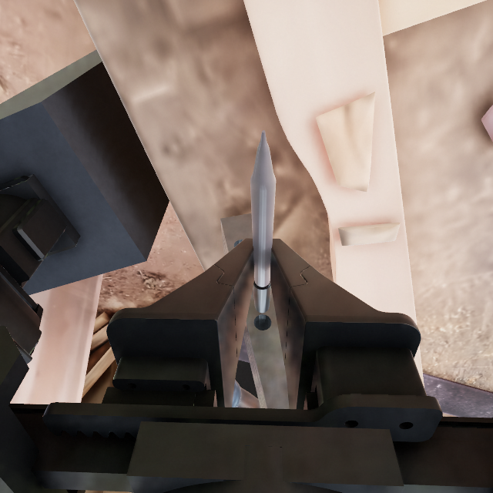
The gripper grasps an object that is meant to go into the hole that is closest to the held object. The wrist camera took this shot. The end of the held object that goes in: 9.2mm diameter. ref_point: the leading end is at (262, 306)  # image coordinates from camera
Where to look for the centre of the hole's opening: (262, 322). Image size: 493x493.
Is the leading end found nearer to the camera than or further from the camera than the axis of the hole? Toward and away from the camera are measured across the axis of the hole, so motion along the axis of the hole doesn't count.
further
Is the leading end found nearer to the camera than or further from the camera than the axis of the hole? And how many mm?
further, 5.7 mm
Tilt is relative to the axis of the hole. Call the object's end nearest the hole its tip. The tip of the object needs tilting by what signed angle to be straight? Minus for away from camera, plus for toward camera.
+13°
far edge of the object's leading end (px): (262, 299)
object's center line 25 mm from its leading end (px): (262, 292)
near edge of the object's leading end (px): (261, 313)
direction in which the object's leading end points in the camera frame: [0.03, 0.44, 0.90]
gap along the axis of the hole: 8.3 mm
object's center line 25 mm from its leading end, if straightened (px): (262, 283)
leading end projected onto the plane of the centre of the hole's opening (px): (261, 313)
